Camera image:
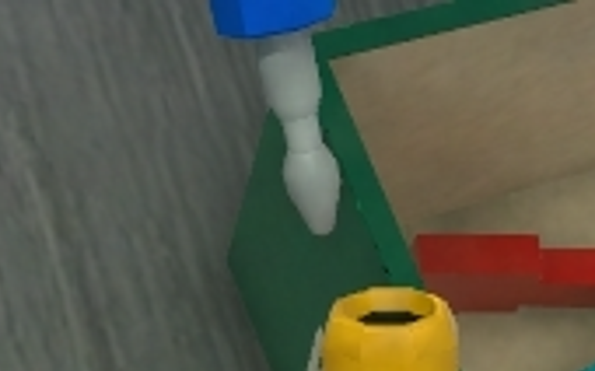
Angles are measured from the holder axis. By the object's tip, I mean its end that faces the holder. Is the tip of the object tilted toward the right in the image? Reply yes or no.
yes

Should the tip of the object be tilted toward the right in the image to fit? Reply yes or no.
no

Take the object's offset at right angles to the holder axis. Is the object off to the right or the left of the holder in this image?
The left

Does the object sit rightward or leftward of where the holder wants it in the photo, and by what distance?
Leftward, 5 mm

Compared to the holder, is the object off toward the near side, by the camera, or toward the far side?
Toward the far side, 4 mm.
